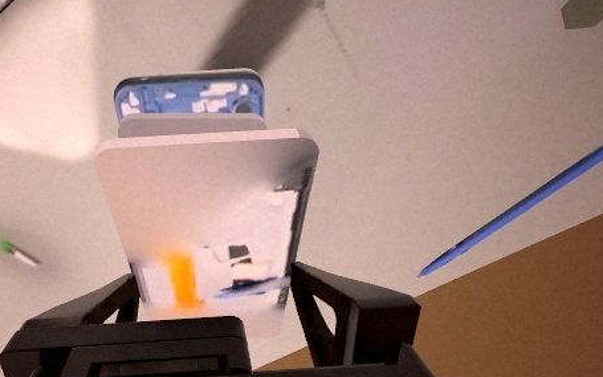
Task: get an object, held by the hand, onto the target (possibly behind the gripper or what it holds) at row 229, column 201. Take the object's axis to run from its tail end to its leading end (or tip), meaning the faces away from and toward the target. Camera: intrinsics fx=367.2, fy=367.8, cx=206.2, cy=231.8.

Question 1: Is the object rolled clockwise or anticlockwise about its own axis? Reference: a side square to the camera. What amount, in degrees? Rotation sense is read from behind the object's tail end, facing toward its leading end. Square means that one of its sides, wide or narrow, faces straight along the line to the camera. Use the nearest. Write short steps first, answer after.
Across its leading end, its midline runs from (133, 268) to (291, 257)
Square to the camera, that would run from (133, 269) to (291, 257)
So it's rolled about 1° clockwise
Answer: Clockwise, 1°
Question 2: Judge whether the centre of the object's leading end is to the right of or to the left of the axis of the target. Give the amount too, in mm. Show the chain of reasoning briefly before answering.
Leading end at (212, 263), target at (201, 229)
Gap along the axis ≈ 41.7 mm
Pushed straight on, it lands at (209, 212)
Its miss has a component of 8.5 px to the right
Scale that way ≈ 1.65 px/mm
Offset = 8.5 / 1.65 = 5.2 mm
Answer: Right, 5.2 mm
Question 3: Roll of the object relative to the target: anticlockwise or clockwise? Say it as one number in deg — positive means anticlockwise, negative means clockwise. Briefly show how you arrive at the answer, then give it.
Across its leading end, its midline runs from (133, 268) to (291, 257)
Matched to the target, that would run from (133, 268) to (291, 257)
So it's rolled about 0°
Answer: 0
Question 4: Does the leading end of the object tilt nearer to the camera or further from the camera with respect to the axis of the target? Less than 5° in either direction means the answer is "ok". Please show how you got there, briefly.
If it were straight, the object would be seen about 45° from end-on
It's seen about 53° from end-on
Its tail end leans 53 - 45 = 8° further from the camera, so its leading end points nearer to the camera
Answer: Nearer
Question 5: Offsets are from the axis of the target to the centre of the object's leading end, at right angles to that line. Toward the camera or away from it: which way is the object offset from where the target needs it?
Toward
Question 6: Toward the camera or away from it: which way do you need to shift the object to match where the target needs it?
Away
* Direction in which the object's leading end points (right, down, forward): [-0.05, -0.74, 0.67]
